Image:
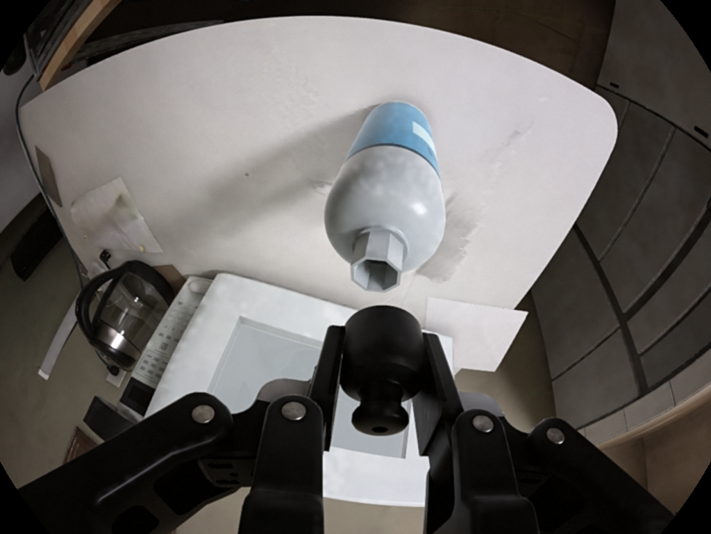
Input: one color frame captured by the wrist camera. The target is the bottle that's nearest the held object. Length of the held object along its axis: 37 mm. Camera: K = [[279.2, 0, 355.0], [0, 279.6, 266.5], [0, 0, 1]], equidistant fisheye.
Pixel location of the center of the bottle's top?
(375, 275)
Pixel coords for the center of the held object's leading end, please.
(382, 332)
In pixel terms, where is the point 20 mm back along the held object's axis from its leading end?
(381, 380)
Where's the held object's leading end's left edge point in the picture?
(343, 329)
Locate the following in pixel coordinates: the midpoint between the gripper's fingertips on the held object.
(379, 350)
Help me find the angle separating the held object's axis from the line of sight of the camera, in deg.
46.6
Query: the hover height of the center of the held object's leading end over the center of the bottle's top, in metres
0.0272
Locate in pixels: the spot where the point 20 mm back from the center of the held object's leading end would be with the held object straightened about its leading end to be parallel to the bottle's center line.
(374, 385)
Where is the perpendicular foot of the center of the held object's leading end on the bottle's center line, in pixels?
(366, 331)
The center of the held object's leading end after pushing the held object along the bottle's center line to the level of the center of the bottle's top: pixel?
(389, 276)
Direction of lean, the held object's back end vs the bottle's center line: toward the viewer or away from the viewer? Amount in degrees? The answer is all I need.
12.9 deg toward
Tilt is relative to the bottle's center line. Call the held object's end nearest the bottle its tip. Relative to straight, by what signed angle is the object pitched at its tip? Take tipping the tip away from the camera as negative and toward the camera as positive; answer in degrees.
-12.9°
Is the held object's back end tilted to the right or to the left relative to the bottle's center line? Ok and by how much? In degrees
4.5 deg right
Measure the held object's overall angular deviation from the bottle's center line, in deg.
13.6
